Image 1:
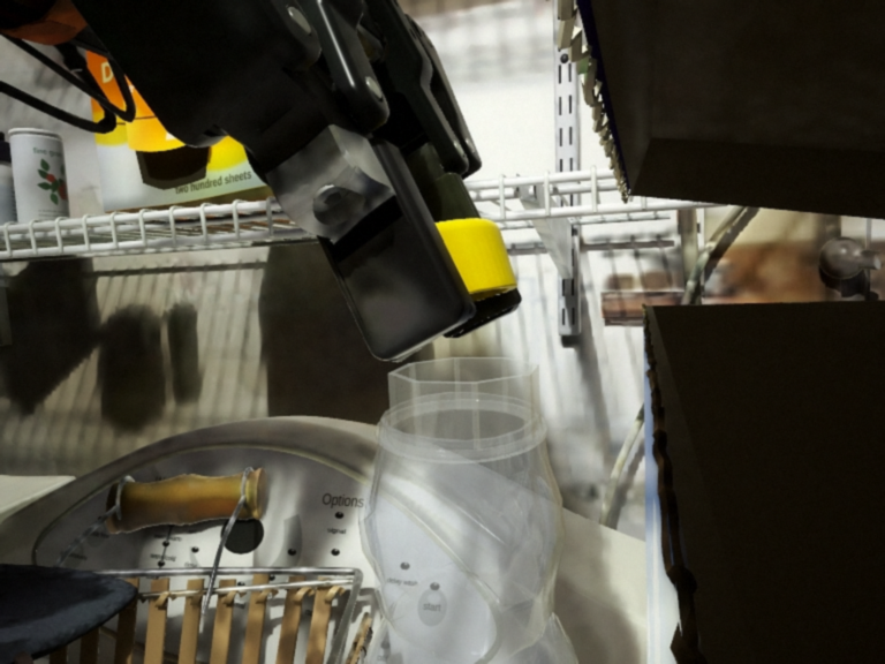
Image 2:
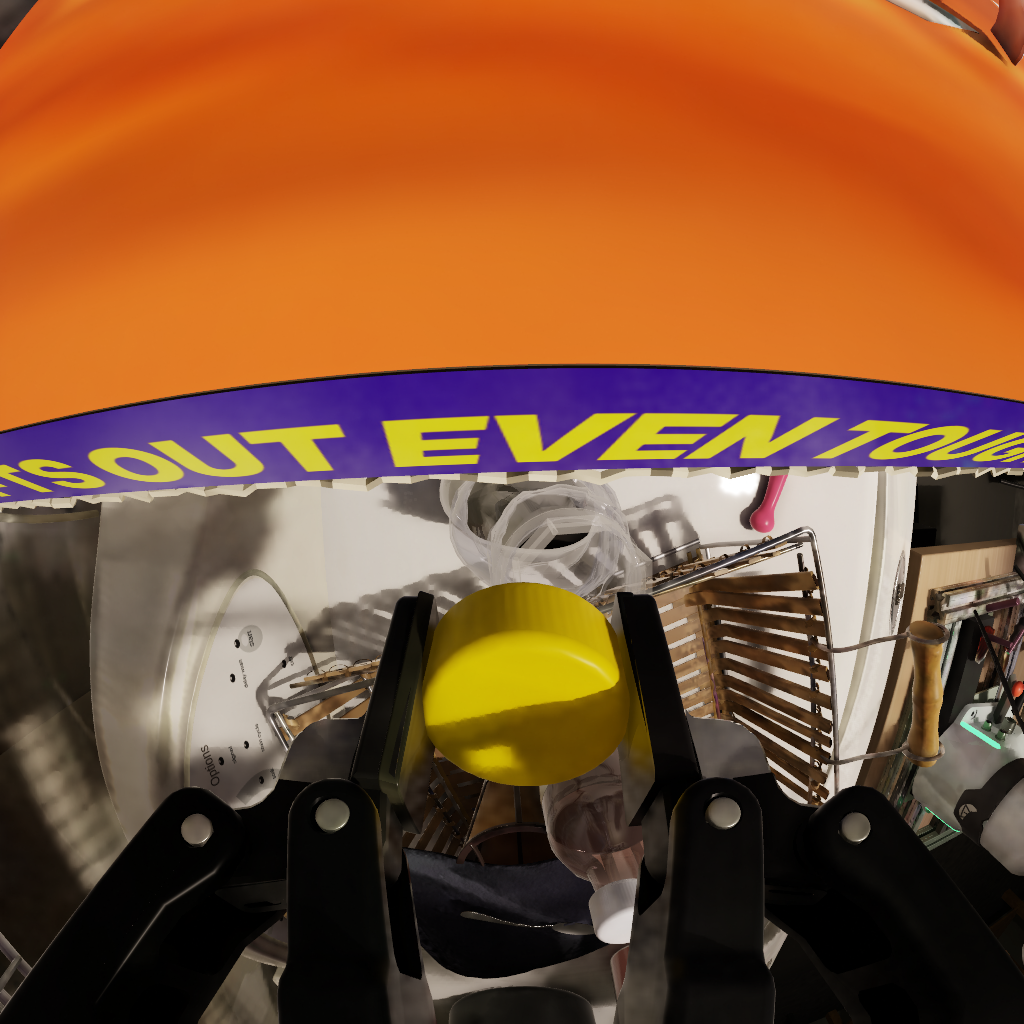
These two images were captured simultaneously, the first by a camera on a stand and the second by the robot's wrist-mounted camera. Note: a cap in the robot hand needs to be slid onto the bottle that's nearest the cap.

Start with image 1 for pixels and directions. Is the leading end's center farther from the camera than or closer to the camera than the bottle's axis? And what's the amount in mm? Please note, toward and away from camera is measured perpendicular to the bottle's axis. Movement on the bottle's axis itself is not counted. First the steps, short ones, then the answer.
Image 1: leading end at (440, 307), bottle at (464, 368)
Image 2: leading end at (525, 663), bottle at (585, 594)
Let g be the gap along the axis, d the offset away from image 1's camera, and s the offset to the right in image 1
s ≈ -4.6 mm
In image 1 it looks 13.9 mm out along the axis: 0.98 g + 0.18 d = 13.9
In image 2 it looks -15.7 mm across the axis (right is positive): -0.99 d + 0.15 s = -15.7
Solving: g = 11.4 mm, d = 15.2 mm
Final answer: Farther, 15.2 mm

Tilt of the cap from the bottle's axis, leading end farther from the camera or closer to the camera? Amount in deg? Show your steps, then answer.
If it were straight, the cap would be seen about 86° from end-on
It's seen about 94° from end-on
Its rear end leans 94 - 86 = 8° farther from the camera, so its leading end points closer to the camera
Final answer: Closer, 8 deg

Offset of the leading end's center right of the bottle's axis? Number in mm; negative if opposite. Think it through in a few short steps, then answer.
Leading end at (440, 307), bottle at (464, 368)
Gap along the axis ≈ 11.4 mm
Pushed straight on, it lands at (442, 357)
Its miss has a component of 21.3 px left
Scale that way ≈ 4.66 px/mm
Offset = 21.3 / 4.66 = 4.6 mm
Final answer: -4.6

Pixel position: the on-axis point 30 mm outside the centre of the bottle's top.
(457, 216)

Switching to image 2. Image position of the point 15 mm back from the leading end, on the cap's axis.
(525, 721)

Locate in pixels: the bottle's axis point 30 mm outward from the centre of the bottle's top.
(619, 655)

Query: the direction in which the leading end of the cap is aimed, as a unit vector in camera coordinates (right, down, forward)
[0.03, -0.38, 0.92]

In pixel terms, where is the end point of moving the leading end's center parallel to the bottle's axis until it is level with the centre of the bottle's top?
(522, 640)

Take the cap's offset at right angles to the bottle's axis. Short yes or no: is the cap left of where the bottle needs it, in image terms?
Yes
